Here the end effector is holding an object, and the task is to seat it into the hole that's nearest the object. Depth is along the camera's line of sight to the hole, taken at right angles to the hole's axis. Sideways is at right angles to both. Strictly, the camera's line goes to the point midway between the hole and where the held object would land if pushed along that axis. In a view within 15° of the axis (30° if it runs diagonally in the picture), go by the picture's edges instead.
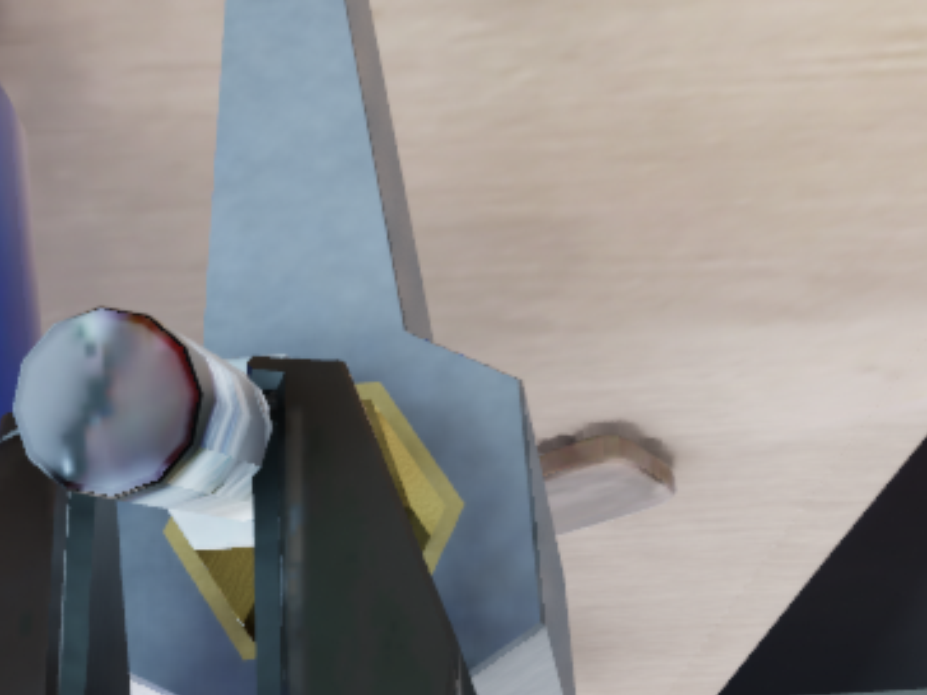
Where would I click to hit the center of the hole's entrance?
[312, 518]
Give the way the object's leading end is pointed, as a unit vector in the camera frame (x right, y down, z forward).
[0.11, 0.17, 0.98]
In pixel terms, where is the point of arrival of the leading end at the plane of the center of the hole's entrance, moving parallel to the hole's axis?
[270, 497]
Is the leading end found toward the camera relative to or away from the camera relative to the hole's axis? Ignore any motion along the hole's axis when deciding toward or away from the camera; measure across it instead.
Away
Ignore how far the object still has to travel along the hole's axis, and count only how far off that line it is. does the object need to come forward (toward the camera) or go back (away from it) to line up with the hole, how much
forward, 2.3 mm
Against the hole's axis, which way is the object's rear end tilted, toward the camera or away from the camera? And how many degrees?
Toward, 15°
